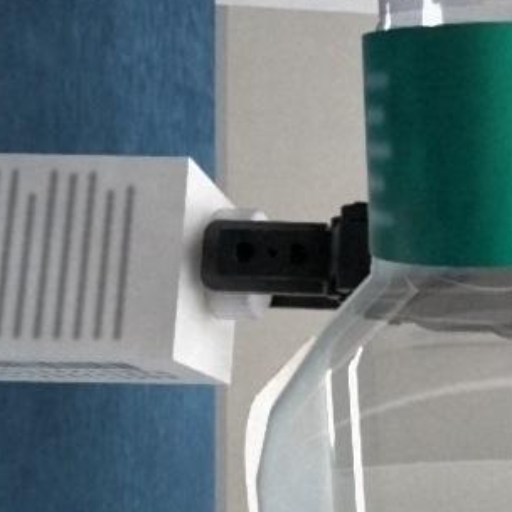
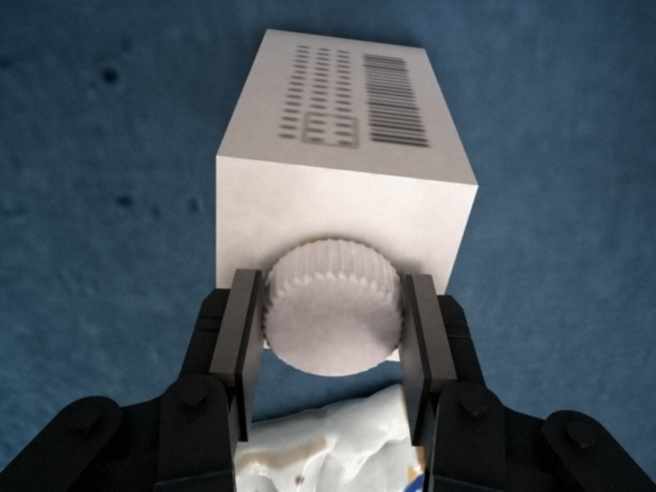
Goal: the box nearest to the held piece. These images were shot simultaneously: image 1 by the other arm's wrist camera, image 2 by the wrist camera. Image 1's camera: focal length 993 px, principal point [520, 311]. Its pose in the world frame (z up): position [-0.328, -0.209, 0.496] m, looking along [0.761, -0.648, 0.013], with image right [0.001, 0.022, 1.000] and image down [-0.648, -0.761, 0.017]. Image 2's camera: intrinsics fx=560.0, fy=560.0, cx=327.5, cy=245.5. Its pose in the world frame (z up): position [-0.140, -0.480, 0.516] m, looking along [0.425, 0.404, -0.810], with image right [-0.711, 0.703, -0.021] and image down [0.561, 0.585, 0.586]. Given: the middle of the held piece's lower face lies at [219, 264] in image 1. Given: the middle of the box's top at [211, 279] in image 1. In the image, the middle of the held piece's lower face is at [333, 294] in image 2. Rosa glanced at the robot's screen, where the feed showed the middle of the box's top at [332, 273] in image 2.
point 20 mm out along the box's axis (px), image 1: [272, 280]
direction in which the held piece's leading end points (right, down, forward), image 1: [-1.00, -0.02, 0.00]
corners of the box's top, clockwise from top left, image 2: [215, 154], [479, 185], [422, 364], [215, 343]
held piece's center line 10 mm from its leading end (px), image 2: [333, 319]
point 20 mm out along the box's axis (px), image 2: [331, 325]
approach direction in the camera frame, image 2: [0.02, -0.59, 0.81]
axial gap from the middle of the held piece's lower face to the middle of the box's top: 2.6 mm
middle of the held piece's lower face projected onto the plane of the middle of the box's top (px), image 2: [333, 287]
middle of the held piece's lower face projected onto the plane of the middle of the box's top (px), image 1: [211, 263]
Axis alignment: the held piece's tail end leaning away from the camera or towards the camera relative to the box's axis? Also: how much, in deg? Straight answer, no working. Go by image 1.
towards, 1°
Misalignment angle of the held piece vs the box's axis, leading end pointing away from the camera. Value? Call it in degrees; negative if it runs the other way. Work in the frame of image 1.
1
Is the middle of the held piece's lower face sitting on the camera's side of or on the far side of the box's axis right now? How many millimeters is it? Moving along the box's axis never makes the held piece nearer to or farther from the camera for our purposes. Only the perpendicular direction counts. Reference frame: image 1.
far side, 0.4 mm
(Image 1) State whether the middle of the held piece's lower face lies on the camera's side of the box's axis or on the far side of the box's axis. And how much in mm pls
far side, 0.4 mm
